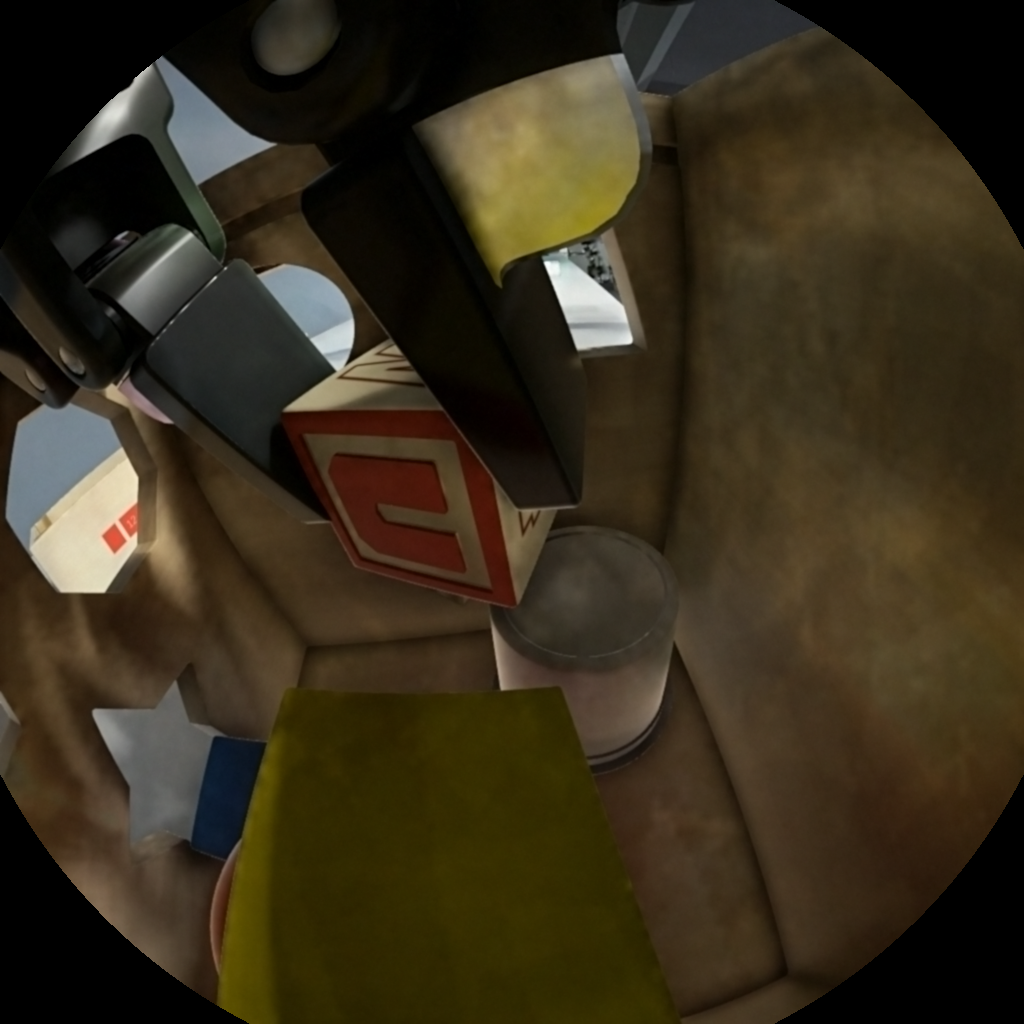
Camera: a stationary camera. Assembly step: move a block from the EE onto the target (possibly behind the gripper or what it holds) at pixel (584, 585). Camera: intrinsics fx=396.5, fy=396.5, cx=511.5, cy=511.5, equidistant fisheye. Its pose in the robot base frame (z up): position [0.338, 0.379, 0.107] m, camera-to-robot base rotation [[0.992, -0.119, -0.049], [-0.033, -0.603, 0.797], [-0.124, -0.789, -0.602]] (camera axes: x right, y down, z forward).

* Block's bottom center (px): (465, 523)
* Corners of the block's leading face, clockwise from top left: (433, 465), (570, 480), (517, 612), (352, 569)
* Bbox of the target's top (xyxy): [487, 523, 680, 670]
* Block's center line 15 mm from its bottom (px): (446, 450)
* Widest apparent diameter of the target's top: 194 px
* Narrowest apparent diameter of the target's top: 147 px
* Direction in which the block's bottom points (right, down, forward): [0.13, 0.75, 0.65]
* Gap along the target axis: 15.6 mm

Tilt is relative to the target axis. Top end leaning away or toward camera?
toward

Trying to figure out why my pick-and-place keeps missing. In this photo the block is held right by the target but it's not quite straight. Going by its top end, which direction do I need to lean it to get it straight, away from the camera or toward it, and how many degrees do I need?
Away from the camera, 4°

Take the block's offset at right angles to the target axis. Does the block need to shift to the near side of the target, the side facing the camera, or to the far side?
near

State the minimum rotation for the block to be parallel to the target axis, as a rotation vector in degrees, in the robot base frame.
[-4, 0, 0]

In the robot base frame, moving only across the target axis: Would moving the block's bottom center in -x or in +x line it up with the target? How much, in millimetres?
20.0 mm +x

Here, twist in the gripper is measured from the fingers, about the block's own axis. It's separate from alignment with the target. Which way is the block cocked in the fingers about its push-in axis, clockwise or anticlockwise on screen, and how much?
clockwise, 5°

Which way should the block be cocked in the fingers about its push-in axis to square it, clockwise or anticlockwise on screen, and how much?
anticlockwise, 5°

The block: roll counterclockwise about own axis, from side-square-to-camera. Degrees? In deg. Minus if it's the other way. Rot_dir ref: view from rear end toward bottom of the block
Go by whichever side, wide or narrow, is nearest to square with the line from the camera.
-35

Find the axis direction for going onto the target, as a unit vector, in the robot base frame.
[0.00, 0.00, -1.00]
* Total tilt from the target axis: 4 degrees
